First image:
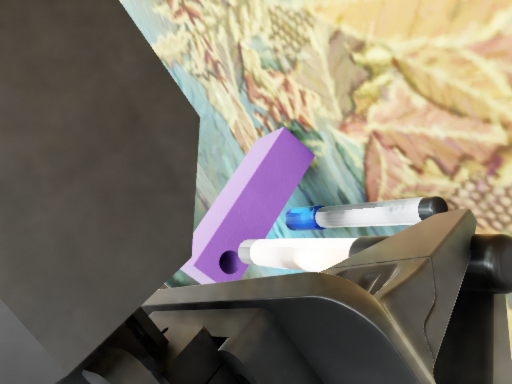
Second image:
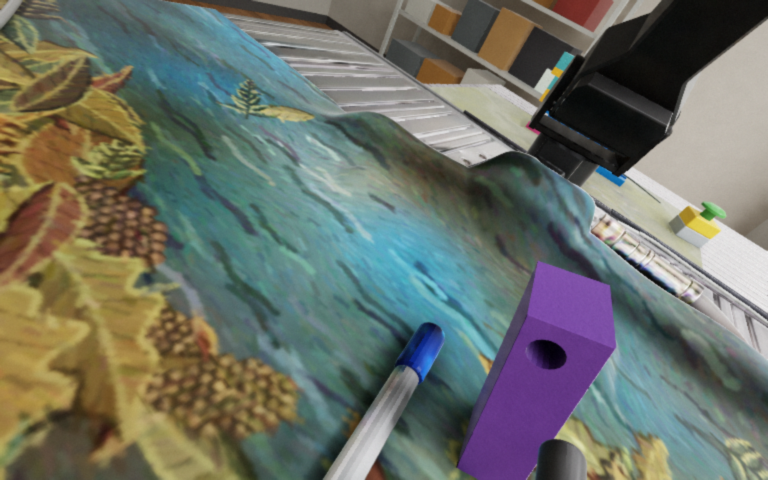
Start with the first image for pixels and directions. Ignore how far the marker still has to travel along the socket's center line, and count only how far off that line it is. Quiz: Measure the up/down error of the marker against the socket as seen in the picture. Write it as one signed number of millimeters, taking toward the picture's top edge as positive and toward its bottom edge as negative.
+5.7 mm
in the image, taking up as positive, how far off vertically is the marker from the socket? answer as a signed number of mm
+5.7 mm
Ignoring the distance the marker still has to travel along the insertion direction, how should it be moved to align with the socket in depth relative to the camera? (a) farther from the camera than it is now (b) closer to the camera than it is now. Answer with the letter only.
a
